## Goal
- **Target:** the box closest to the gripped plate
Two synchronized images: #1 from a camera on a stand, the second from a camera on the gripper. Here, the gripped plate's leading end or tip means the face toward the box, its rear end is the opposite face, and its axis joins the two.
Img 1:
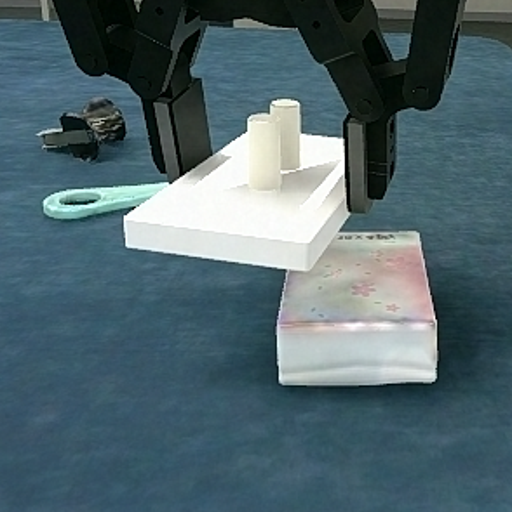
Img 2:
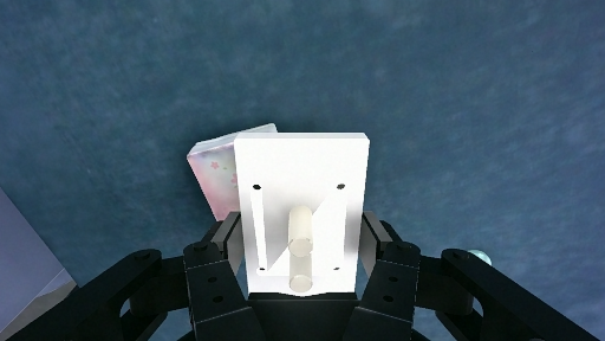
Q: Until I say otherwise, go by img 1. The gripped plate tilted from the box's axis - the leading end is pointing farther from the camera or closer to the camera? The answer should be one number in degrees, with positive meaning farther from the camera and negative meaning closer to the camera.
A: 1

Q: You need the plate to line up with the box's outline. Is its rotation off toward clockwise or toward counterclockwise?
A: It's off toward clockwise.

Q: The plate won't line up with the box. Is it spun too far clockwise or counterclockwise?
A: It's spun 16° too far clockwise.

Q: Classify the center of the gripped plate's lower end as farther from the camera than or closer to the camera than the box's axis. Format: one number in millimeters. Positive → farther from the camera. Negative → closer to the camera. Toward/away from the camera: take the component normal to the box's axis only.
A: 9.0
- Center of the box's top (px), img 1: (356, 270)
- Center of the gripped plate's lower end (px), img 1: (275, 200)
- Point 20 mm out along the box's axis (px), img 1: (356, 220)
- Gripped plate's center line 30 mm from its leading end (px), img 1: (274, 121)
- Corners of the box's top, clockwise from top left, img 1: (291, 229), (418, 229), (437, 322), (273, 324)
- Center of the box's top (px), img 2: (250, 199)
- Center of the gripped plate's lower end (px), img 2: (301, 221)
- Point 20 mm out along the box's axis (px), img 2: (245, 218)
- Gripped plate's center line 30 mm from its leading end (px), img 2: (301, 260)
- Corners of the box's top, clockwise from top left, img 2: (184, 156), (273, 132), (307, 237), (232, 255)
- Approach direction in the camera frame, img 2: [-0.02, -0.42, 0.91]
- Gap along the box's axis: 24.8 mm
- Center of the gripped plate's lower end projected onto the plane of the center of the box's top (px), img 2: (300, 198)
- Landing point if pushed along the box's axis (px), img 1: (276, 261)

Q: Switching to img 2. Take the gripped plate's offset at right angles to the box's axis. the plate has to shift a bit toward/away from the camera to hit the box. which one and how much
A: away, 4.9 mm

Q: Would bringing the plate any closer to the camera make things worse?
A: Yes
